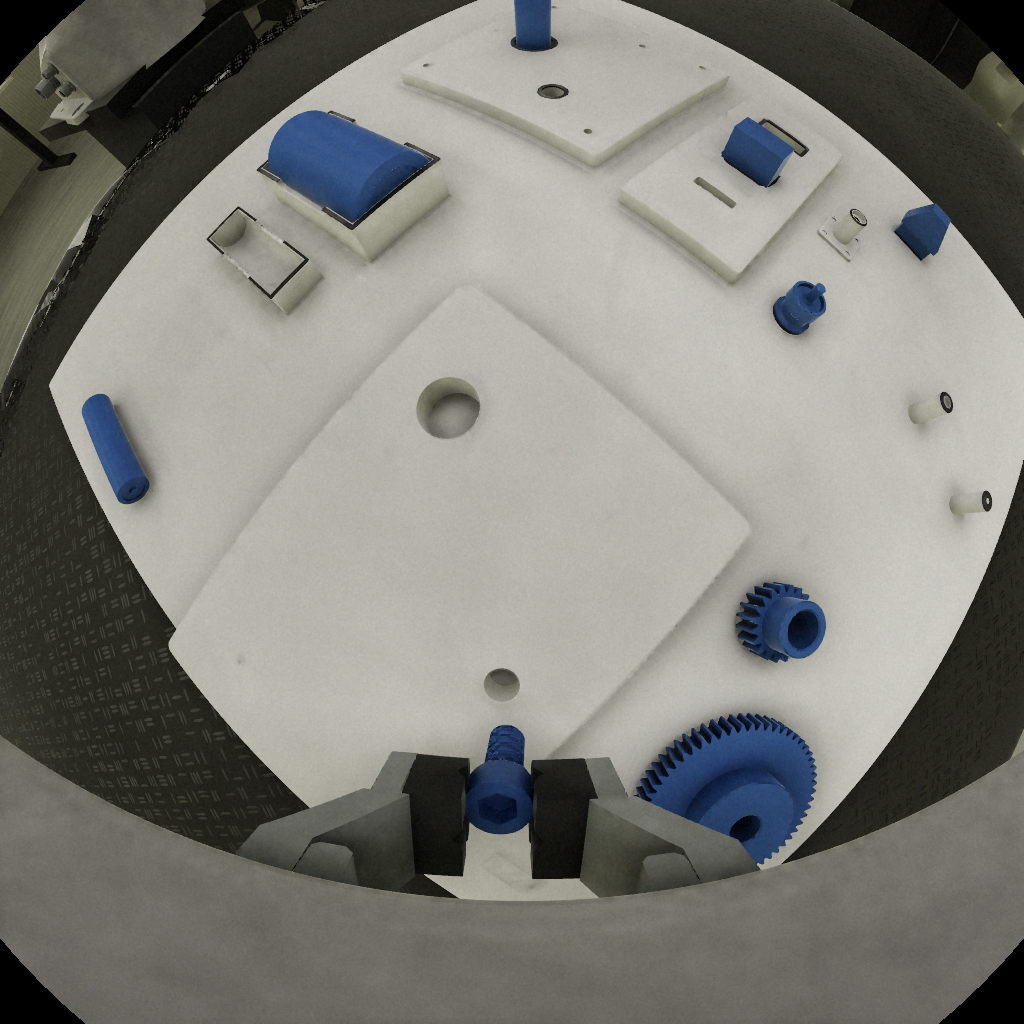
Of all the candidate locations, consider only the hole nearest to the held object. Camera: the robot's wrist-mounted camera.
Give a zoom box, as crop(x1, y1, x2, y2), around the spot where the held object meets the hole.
crop(410, 630, 610, 830)
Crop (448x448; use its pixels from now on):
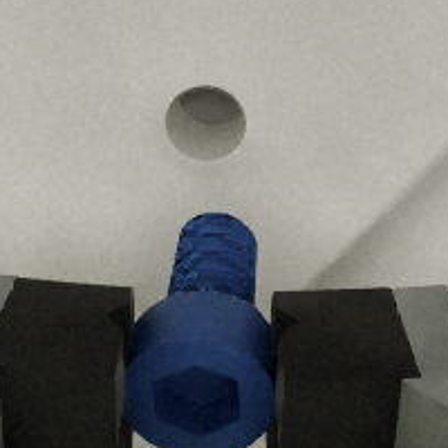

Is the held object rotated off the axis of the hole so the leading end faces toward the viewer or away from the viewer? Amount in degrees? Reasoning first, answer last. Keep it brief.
Leading end at [217, 244]
20 mm back along its center line: [204, 348]
If it were straight, that would be at [204, 337]
The difference has a component of 11.0 px away from the viewer
At about 9.65 px/mm, that's 11.0 / 9.65 = 1.1 mm
Its rear end leans asin(1.1 / 20) = 3° that way, so its leading end points toward the viewer
So: 3° toward

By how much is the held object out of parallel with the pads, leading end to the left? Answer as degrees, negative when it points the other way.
-3

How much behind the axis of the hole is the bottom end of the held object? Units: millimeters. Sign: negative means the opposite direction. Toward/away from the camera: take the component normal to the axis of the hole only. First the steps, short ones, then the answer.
Leading end at [217, 244], hole at [205, 124]
Gap along the axis ≈ 14.1 mm
Pushed straight in, it lands at [224, 195]
Its miss has a component of 67.5 px away from the viewer
Scale that way ≈ 7.98 px/mm
Offset = 67.5 / 7.98 = 8.5 mm
So: 8.5

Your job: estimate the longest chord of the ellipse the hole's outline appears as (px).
79

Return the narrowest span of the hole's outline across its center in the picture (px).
73

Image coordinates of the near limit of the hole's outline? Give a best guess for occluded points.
[211, 87]

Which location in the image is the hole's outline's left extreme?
[166, 117]

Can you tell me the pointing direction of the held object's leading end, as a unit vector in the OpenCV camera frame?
[0.05, 0.01, 1.00]
